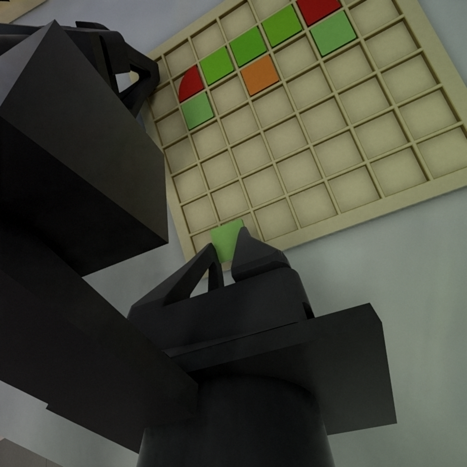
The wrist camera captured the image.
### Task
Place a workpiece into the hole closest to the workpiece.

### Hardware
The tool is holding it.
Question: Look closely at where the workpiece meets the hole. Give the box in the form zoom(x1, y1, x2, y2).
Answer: zoom(200, 200, 320, 320)
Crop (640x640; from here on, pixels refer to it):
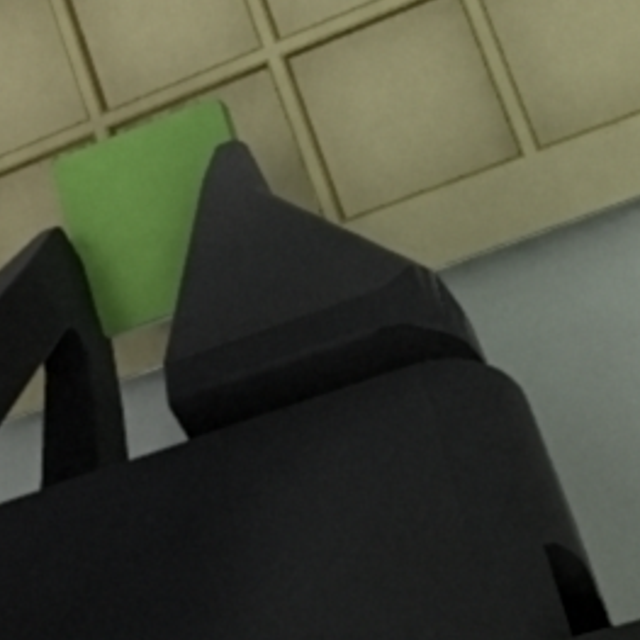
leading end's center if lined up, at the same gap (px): (163, 165)
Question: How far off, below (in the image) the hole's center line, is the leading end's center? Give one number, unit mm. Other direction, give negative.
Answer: 7.2
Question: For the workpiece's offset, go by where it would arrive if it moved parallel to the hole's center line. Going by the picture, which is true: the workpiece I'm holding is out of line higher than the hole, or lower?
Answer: lower
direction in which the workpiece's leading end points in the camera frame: [0.33, 0.15, 0.93]
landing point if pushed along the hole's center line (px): (217, 225)
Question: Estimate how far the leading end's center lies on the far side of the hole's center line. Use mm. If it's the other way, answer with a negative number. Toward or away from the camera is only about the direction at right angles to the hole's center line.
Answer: -1.7
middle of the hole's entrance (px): (213, 175)
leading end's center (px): (167, 220)
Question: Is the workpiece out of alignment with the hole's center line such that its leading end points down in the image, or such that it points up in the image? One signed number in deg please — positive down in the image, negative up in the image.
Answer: 5
